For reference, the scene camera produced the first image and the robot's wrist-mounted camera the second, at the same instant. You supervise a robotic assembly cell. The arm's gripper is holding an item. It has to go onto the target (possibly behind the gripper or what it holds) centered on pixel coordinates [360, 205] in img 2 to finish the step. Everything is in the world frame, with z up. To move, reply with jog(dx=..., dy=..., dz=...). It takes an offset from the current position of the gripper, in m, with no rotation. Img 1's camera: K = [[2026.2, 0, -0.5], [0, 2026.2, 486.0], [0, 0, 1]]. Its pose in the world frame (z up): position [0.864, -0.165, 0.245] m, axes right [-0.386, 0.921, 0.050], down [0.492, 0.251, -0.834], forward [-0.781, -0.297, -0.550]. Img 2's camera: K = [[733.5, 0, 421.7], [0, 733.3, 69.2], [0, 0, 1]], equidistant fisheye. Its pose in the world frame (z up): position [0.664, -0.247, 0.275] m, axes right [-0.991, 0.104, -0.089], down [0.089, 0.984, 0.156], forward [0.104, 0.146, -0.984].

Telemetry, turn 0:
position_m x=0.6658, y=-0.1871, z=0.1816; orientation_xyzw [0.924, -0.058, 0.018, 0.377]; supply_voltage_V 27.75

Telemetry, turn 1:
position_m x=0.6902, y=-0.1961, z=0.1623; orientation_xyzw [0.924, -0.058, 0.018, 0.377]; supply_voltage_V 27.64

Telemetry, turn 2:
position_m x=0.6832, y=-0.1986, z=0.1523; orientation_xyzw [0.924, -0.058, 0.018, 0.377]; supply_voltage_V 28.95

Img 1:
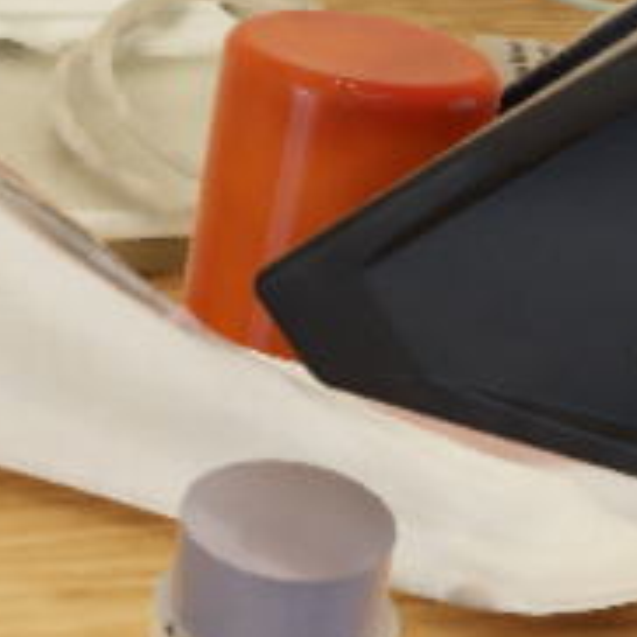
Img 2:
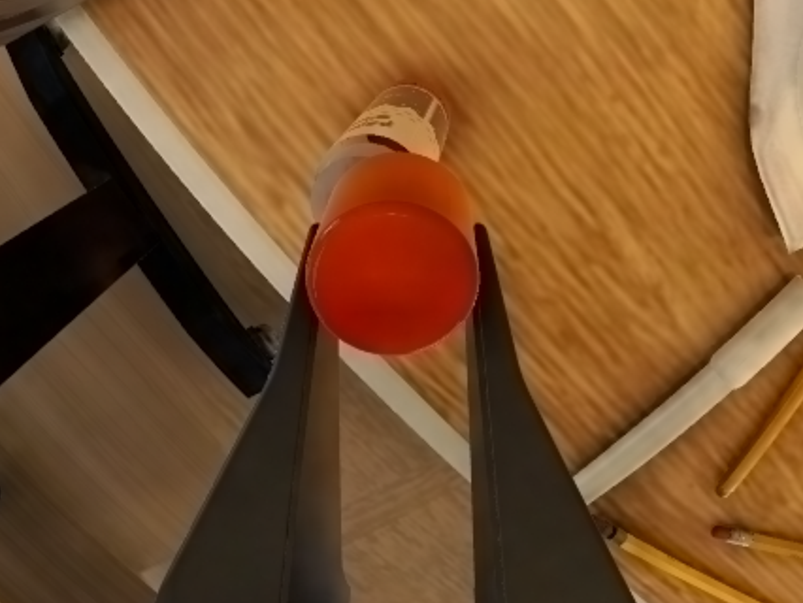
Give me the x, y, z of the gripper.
x=0.6832, y=-0.1986, z=0.1523

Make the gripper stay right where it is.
jog(dx=0.0000, dy=0.0000, dz=0.0000)

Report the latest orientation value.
[0.924, -0.058, 0.018, 0.377]

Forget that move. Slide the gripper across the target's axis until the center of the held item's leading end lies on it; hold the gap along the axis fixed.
jog(dx=0.0106, dy=0.0025, dz=0.0000)
